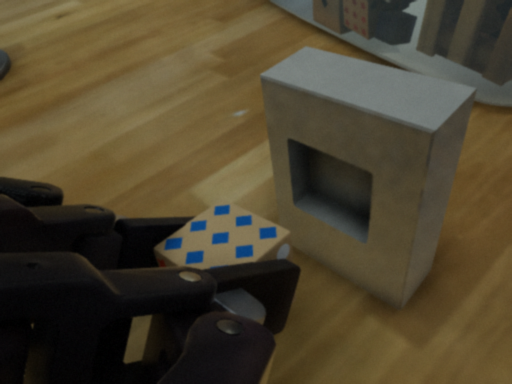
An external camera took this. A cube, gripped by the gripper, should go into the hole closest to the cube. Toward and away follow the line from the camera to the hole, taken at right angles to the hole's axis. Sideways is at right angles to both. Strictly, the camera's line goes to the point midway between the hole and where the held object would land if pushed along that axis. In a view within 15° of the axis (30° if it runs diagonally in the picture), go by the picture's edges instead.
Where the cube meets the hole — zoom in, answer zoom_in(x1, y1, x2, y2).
zoom_in(190, 60, 430, 300)
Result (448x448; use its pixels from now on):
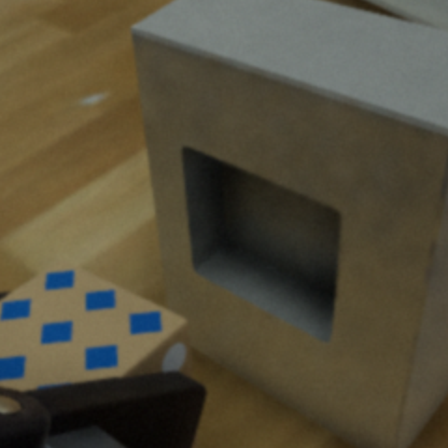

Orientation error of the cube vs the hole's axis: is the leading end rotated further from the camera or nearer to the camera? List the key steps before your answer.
If it were straight, the cube would be seen about 66° from end-on
It's seen about 61° from end-on
Its back end leans 66 - 61 = 5° nearer to the camera, so its leading end points further from the camera
Answer: Further

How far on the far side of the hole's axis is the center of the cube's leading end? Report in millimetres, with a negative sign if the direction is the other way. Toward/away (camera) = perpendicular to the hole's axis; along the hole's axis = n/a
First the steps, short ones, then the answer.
Leading end at (134, 350), hole at (256, 245)
Gap along the axis ≈ 28.9 mm
Pushed straight in, it lands at (232, 259)
Its miss has a component of 27.0 px further from the camera
Scale that way ≈ 2.99 px/mm
Offset = 27.0 / 2.99 = 9.0 mm
Answer: 9.0

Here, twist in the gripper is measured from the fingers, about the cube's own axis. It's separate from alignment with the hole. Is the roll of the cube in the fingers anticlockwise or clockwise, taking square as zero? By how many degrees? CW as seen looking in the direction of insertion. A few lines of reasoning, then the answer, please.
Across its leading end, its midline runs from (78, 318) to (198, 386)
Square in the fingers, that would run from (78, 318) to (198, 385)
So it's rolled about 1° clockwise
Answer: 1° clockwise

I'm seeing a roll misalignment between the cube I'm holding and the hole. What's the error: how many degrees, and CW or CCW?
5° CCW

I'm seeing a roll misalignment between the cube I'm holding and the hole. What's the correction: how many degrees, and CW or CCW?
5° CW

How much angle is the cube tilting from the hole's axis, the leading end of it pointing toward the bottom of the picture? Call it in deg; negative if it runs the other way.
4

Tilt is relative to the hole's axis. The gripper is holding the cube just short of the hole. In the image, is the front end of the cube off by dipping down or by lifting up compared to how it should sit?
down

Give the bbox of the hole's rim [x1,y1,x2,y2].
[180, 143, 342, 346]

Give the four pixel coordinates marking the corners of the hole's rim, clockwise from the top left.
(180, 143), (342, 210), (331, 346), (192, 272)

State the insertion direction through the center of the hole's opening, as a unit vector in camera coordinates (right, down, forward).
[0.68, -0.56, 0.48]

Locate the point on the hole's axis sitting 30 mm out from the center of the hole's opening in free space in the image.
(150, 344)

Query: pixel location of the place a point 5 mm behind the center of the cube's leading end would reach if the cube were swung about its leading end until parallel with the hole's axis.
(115, 367)

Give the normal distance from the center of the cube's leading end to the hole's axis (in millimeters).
9.1
